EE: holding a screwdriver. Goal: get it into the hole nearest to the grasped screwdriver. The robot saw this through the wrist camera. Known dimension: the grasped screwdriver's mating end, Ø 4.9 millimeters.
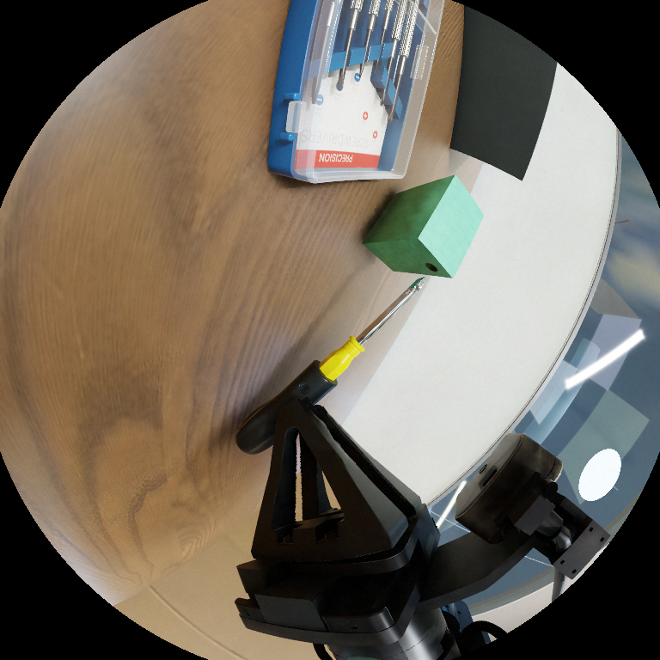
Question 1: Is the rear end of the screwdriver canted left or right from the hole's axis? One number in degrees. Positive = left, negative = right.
+14

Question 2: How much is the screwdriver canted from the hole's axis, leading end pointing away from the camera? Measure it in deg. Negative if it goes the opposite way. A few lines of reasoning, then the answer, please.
If it were straight, the screwdriver would be seen about 70° from end-on
It's seen about 75° from end-on
Its rear end leans 75 - 70 = 5° away from the camera, so its leading end points toward the camera
Answer: -5

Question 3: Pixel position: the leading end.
x=425, y=277

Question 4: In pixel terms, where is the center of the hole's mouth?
x=431, y=267

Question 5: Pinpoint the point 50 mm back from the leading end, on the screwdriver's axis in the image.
x=354, y=345

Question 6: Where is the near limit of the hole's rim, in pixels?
x=432, y=265

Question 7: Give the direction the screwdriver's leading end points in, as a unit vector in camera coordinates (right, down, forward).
[0.71, -0.69, -0.16]

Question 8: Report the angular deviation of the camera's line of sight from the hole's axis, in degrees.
67°

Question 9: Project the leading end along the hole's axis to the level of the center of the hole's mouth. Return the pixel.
x=431, y=267

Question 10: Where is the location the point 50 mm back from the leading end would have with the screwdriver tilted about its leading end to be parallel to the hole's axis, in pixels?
x=372, y=361

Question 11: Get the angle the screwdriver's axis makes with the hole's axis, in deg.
15°
